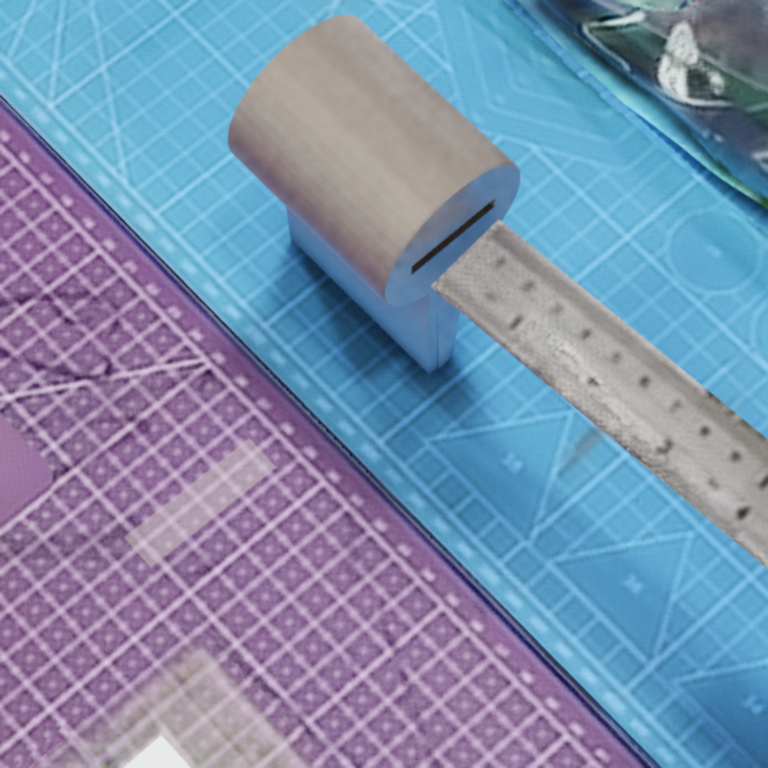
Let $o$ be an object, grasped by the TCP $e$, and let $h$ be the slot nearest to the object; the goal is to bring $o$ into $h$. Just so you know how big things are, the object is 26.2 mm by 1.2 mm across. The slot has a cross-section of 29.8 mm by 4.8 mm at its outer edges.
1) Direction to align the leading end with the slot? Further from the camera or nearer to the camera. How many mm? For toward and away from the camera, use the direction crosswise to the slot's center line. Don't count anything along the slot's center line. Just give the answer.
Further, 0.4 mm

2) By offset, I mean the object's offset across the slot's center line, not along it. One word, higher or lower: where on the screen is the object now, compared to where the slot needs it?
lower

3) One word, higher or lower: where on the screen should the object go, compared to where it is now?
higher

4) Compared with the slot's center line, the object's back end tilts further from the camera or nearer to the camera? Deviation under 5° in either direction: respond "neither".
neither

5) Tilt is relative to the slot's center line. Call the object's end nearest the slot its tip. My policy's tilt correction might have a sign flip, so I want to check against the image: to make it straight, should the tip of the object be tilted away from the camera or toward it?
The tip should be tilted away from the camera.

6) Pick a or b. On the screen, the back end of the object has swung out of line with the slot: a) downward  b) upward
b

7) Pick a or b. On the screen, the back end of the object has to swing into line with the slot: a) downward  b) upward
a

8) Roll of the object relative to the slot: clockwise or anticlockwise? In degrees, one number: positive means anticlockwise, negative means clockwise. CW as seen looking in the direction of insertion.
+1.3
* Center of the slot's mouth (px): (453,236)
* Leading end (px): (465,252)
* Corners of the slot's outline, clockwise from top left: (411,266), (494,198), (493,207), (411,275)
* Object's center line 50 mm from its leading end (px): (610,373)
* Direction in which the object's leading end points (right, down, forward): [-0.73, -0.63, 0.26]
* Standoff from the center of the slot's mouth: 5.6 mm
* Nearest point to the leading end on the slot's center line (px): (468,250)
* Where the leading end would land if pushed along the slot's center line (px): (450,238)
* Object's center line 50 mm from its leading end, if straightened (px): (600,382)
